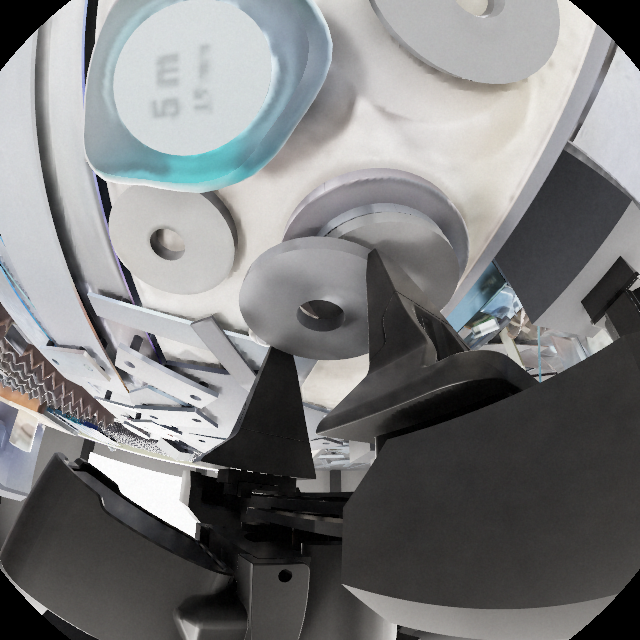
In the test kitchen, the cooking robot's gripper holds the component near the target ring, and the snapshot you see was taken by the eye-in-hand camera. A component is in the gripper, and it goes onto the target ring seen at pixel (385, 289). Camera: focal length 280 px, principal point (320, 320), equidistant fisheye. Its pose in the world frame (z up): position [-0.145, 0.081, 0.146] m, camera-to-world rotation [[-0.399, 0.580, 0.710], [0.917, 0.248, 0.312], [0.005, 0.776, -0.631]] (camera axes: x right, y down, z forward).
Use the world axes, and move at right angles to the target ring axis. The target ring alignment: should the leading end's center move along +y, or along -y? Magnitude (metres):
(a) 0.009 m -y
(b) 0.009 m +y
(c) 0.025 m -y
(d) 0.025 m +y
d
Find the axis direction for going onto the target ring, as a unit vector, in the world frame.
[0.00, 0.00, -1.00]
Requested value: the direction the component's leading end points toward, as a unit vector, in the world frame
[-0.03, 0.08, -1.00]
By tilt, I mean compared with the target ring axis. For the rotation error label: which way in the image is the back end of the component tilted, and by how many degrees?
Left, 5°
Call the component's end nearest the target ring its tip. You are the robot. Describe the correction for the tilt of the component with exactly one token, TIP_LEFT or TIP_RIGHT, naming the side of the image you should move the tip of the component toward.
TIP_LEFT
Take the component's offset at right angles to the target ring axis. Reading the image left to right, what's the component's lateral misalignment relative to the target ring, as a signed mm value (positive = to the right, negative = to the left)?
-30 mm
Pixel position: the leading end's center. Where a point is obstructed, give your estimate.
(322, 304)
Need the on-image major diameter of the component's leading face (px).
160 px
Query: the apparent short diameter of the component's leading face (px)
111 px
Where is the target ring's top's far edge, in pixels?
(384, 335)
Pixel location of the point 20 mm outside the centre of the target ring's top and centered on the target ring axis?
(392, 323)
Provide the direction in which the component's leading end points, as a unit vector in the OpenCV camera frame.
[0.08, -0.77, 0.63]
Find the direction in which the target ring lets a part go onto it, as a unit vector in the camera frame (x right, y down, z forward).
[-0.01, -0.78, 0.63]
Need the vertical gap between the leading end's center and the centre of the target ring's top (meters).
0.005 m
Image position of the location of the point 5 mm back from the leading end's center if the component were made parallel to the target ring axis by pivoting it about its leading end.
(322, 312)
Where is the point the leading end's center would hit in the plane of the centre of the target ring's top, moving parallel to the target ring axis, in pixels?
(321, 296)
